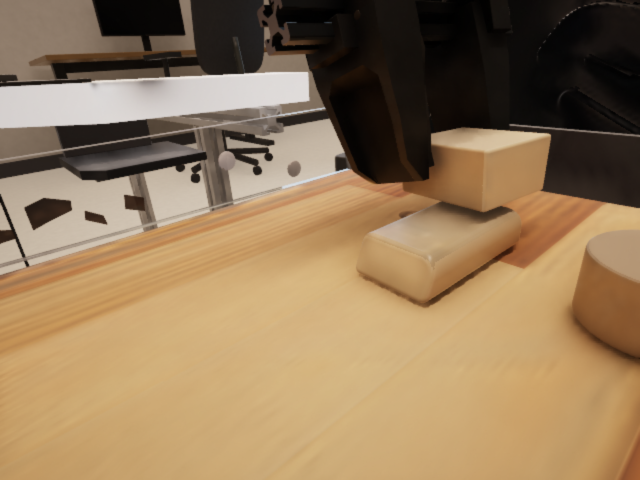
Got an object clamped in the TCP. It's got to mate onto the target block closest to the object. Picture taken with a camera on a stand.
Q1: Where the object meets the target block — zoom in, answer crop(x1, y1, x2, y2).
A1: crop(320, 60, 590, 330)
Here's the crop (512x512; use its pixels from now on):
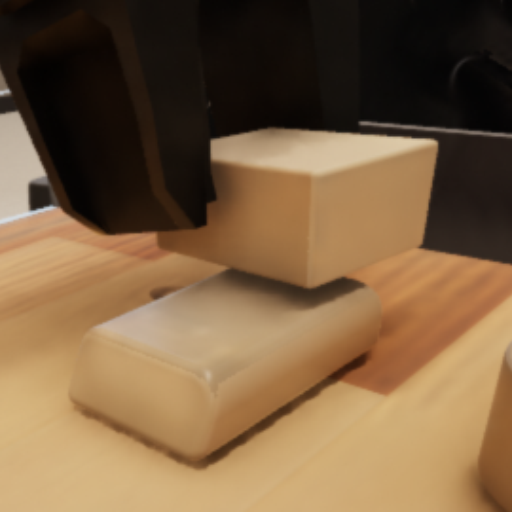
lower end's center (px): (283, 248)
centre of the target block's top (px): (235, 303)
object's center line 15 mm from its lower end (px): (291, 152)
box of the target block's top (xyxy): [81, 253, 379, 375]
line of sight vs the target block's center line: 68 degrees
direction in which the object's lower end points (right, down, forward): [0.07, 0.92, 0.40]
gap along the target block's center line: 2.1 mm
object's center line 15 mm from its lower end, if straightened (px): (293, 153)
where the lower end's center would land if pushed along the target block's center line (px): (282, 260)

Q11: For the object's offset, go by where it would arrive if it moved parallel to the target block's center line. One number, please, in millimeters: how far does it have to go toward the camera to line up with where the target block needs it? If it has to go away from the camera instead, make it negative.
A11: +19.7 mm

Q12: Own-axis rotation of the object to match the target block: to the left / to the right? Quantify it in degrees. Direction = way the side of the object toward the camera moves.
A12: right, 6 degrees

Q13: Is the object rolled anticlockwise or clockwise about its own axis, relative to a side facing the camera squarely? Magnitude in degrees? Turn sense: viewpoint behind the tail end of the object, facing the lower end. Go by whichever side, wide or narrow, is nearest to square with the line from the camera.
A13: clockwise, 35 degrees

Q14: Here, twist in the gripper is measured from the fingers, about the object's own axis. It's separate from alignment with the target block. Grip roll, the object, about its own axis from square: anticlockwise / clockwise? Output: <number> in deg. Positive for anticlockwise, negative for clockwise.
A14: -6
